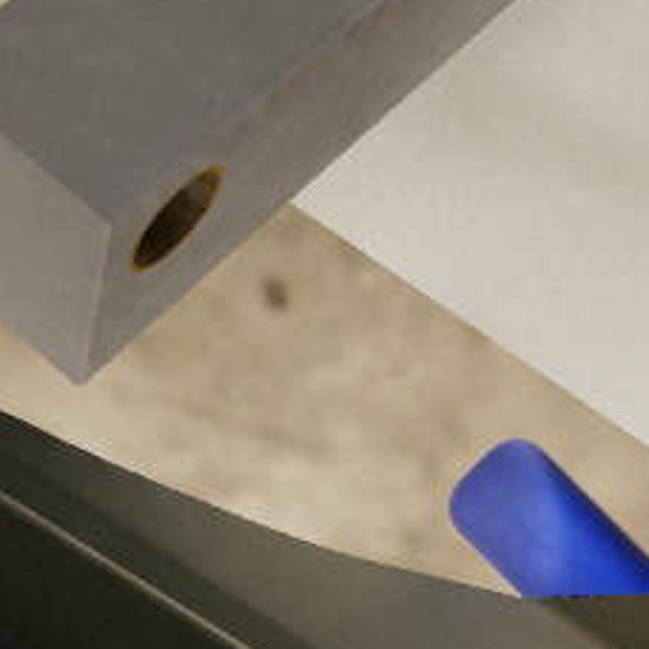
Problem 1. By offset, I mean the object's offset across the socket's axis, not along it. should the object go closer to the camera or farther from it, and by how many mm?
farther from the camera, 2.7 mm
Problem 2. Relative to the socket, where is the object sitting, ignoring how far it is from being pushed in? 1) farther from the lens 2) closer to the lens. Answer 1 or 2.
2
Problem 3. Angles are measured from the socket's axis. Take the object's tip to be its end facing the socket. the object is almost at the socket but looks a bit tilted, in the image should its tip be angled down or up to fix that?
its tip should be angled down.
